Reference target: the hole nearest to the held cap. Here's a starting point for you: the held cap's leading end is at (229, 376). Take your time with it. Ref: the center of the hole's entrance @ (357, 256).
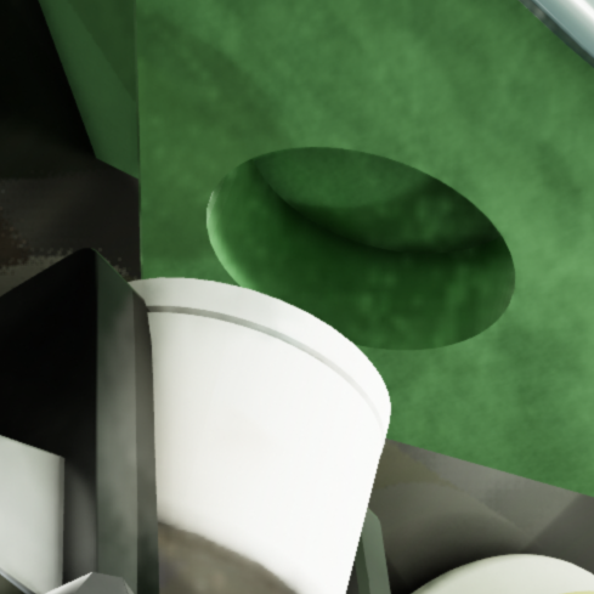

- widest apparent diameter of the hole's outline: 316 px
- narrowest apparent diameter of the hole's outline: 188 px
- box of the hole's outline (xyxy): [206, 147, 515, 350]
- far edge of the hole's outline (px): (326, 336)
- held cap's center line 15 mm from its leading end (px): (181, 518)
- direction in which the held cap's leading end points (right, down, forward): [0.26, -0.80, 0.54]
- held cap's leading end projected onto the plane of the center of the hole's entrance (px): (288, 211)
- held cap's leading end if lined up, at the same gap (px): (305, 421)
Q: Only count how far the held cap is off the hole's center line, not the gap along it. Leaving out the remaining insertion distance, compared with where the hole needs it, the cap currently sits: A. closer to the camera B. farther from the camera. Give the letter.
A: A
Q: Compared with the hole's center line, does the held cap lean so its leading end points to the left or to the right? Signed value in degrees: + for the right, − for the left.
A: -1.0
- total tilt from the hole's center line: 1.0°
